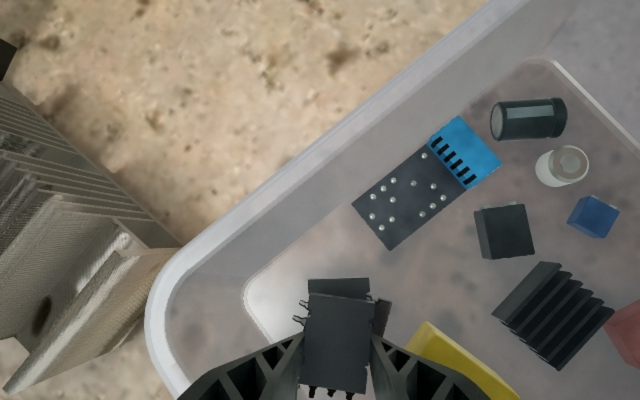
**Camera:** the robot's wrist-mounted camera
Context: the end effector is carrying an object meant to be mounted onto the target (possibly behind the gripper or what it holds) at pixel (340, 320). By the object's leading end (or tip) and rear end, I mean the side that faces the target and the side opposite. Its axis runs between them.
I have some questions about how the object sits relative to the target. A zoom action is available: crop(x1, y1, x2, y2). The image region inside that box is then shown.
crop(270, 220, 450, 400)
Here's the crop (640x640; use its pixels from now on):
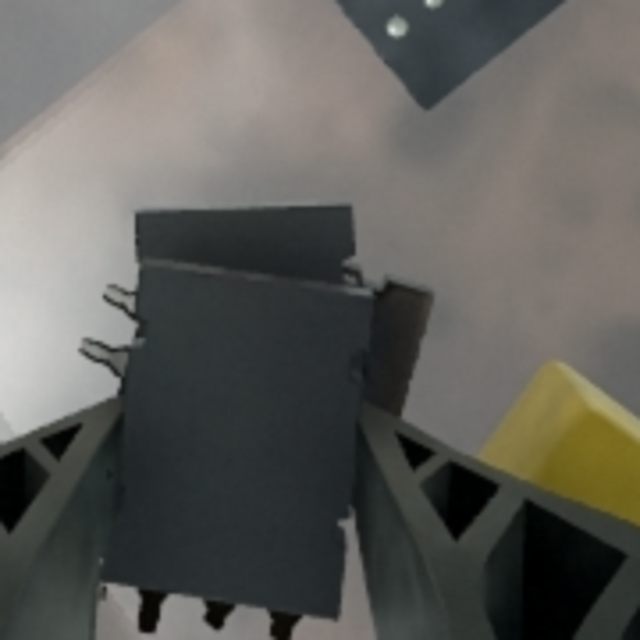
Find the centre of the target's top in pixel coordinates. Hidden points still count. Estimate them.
(249, 355)
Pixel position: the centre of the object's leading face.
(239, 424)
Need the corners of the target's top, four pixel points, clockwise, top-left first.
(133, 210), (354, 203), (371, 507), (144, 509)
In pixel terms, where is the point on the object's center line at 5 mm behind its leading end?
(237, 439)
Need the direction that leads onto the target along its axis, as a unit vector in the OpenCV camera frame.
[0.11, 0.11, 0.99]
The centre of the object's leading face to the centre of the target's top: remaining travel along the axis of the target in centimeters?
Hard to tell from nearly end-on: roughly 0.00 to 0.60 cm. A side view would settle it.
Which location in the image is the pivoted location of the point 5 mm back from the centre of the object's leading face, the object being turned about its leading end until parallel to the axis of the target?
(235, 440)
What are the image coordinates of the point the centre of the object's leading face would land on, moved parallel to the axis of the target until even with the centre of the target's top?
(241, 415)
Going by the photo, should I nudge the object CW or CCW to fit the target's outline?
Nudge it 10° CCW.
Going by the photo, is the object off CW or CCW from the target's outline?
It's off 10° CW.
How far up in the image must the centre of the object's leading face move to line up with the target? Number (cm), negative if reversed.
0.51
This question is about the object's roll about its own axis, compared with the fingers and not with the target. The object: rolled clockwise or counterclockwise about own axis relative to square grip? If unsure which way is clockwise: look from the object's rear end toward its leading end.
clockwise
